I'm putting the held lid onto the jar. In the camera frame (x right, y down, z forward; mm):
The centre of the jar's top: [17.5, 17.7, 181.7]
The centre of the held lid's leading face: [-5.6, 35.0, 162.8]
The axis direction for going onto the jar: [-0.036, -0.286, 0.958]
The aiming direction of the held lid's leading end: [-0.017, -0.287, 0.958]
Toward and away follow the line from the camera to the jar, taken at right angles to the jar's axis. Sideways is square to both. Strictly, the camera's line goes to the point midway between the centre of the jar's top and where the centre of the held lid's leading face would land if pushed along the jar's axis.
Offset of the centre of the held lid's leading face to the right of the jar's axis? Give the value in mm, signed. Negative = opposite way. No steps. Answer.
-25.4
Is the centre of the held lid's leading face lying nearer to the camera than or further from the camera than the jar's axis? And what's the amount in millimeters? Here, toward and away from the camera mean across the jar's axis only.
7.4 mm further
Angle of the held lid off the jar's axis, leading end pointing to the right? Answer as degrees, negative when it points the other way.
1.1
